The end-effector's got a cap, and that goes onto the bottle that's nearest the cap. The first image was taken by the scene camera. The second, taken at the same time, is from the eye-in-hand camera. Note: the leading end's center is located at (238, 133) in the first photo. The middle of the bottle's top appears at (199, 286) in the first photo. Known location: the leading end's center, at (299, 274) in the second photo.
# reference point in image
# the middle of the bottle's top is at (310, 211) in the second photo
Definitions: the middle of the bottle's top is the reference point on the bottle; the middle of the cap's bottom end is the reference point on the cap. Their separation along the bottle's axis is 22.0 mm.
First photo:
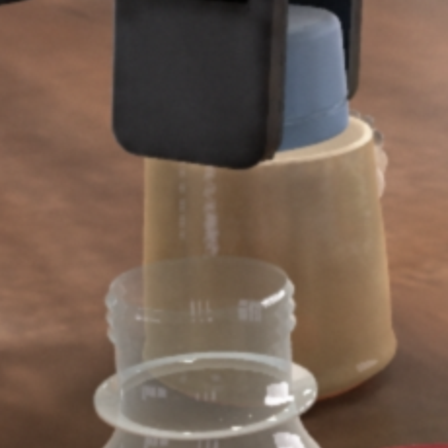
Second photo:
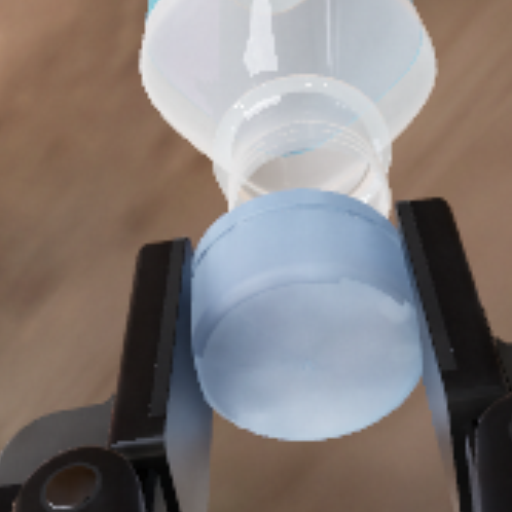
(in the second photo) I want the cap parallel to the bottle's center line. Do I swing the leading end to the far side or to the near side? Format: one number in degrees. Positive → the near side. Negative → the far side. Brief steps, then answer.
If it were straight, the cap would be seen about 41° from end-on
It's seen about 43° from end-on
Its tail end leans 43 - 41 = 2° to the far side, so its leading end points to the near side
So: -2
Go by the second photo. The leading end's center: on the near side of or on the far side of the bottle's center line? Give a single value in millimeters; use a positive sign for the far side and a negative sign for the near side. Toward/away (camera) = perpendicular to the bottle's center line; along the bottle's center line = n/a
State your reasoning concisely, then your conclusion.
The second photo: leading end at (299, 274), bottle at (310, 211)
The first photo: leading end at (238, 133), bottle at (199, 286)
Let g be the gap along the axis, d the offset away from the second photo's camera, and s the offset to the right in the second photo
s ≈ -2.9 mm
In the second photo it looks 8.4 mm out along the axis: 0.61 g + 0.79 d + 0.01 s = 8.4
In the first photo it looks 20.9 mm out along the axis: 0.95 g + 0.13 d - 0.28 s = 20.9
Solving: g = 22.0 mm, d = -6.3 mm
So: -6.3
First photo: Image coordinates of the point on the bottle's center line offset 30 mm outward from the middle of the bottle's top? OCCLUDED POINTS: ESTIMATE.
(186, 79)
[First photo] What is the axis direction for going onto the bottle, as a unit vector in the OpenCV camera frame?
[0.03, 0.95, 0.31]
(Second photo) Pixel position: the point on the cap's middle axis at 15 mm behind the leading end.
(308, 359)
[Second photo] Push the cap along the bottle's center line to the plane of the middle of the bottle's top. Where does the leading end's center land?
(288, 182)
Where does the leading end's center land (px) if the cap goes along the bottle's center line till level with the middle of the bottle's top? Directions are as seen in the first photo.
(247, 283)
